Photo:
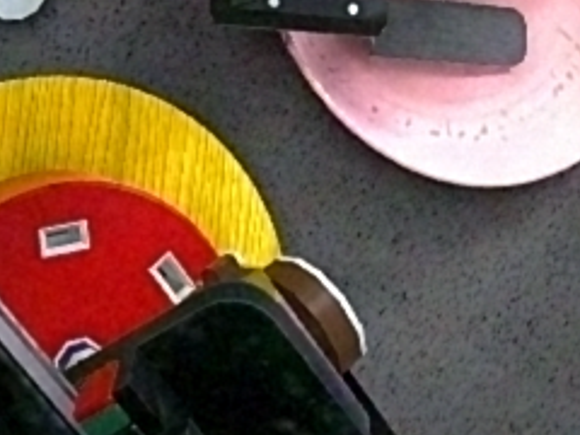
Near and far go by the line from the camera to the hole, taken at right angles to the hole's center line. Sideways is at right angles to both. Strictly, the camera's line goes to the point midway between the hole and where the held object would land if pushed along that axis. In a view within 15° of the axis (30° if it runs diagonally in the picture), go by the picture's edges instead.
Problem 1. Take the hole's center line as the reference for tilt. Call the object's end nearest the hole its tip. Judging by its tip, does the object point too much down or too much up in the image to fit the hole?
down
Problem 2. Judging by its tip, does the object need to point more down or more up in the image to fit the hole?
up
